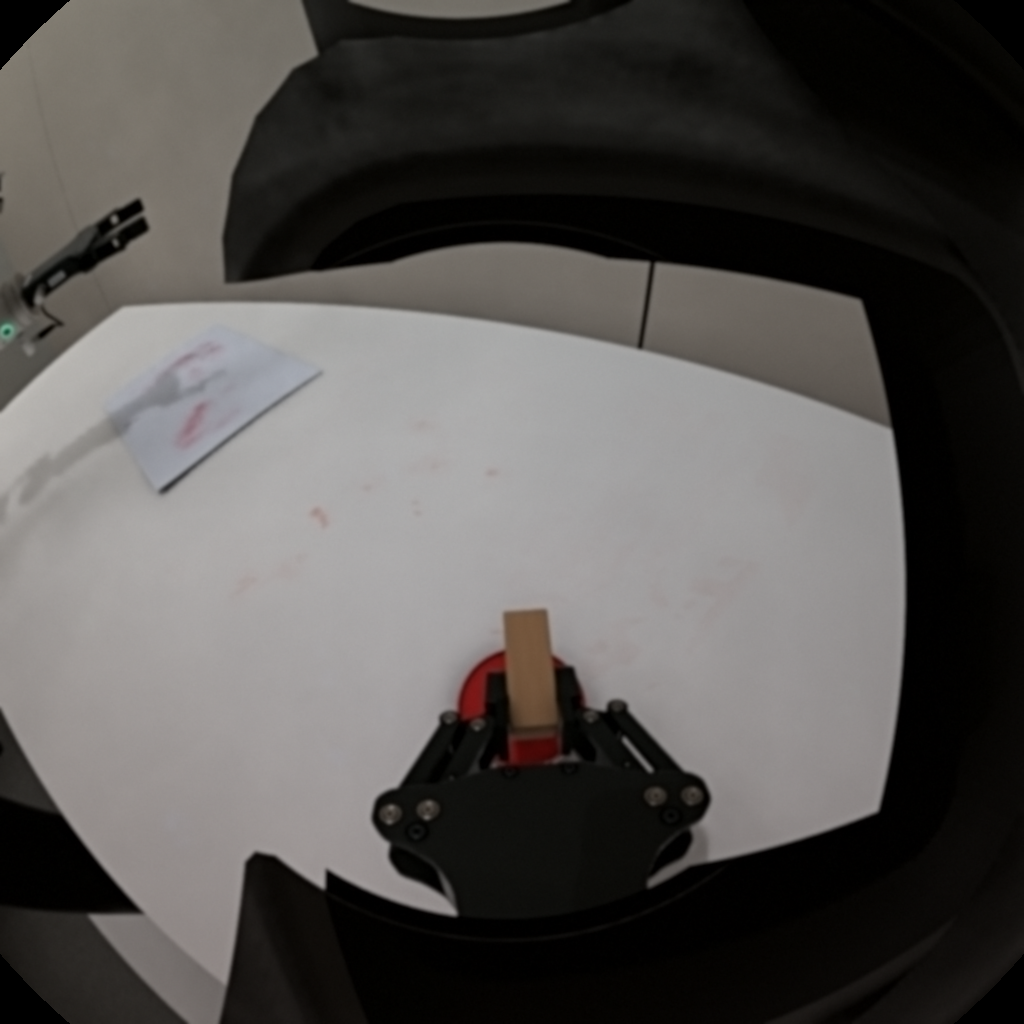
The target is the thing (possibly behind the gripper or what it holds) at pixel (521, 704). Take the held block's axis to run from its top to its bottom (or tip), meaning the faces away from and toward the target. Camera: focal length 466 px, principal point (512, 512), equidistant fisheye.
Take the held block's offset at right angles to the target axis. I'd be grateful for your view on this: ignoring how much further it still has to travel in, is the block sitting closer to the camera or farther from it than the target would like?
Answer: closer
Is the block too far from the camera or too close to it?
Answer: Too close to the camera, by 2.9 mm.
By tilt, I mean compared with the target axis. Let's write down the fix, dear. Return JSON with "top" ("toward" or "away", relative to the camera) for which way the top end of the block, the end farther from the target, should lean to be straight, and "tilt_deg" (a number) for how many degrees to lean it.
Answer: {"top": "away", "tilt_deg": 3}
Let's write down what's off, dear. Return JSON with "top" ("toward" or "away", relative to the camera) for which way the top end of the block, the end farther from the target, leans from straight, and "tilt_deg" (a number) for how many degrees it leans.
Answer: {"top": "toward", "tilt_deg": 3}
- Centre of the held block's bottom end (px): (528, 686)
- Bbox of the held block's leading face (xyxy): [505, 635, 554, 740]
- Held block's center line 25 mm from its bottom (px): (529, 669)
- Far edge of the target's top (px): (521, 646)
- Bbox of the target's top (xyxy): [457, 647, 585, 767]
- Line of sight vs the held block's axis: 15°
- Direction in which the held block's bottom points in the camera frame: [0.02, 0.59, 0.80]
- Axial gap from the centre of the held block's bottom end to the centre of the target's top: 39.7 mm
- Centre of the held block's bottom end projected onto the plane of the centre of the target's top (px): (528, 710)
